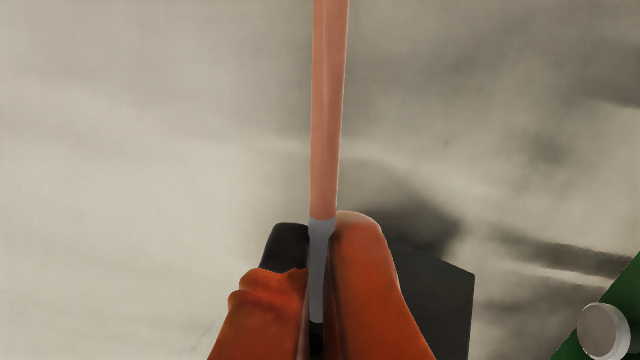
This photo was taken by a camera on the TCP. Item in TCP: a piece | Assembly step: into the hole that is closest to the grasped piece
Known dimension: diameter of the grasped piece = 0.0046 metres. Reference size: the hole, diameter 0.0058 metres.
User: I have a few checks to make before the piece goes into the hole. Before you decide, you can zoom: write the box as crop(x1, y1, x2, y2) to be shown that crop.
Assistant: crop(240, 180, 420, 360)
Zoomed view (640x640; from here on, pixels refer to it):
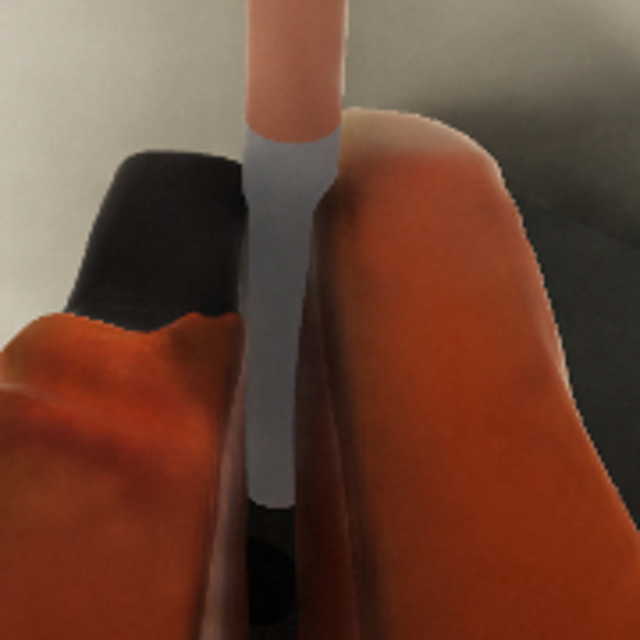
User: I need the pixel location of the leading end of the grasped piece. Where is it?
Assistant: (277, 489)
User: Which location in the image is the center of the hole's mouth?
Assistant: (253, 580)
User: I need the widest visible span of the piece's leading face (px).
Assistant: 80 px
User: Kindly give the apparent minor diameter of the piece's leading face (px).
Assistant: 63 px
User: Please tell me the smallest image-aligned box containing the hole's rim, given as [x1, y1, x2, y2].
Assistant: [203, 537, 302, 626]
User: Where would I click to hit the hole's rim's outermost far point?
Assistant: (267, 541)
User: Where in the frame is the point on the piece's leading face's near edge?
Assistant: (266, 521)
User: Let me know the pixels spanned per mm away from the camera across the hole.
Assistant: 14.3
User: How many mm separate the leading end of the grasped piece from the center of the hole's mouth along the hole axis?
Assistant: 8.0 mm
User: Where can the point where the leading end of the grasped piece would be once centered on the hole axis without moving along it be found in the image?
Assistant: (285, 489)
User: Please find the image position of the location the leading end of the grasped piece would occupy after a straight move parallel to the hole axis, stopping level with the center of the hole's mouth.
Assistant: (245, 580)
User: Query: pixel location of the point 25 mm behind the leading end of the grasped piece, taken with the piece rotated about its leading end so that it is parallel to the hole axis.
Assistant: (400, 135)
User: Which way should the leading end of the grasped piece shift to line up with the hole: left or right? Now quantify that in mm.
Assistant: right, 0.4 mm
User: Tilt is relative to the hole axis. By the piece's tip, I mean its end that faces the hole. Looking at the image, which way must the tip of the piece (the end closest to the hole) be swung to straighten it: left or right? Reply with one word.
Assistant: left
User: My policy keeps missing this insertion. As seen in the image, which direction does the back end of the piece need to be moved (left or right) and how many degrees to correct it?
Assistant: Right, 11 degrees
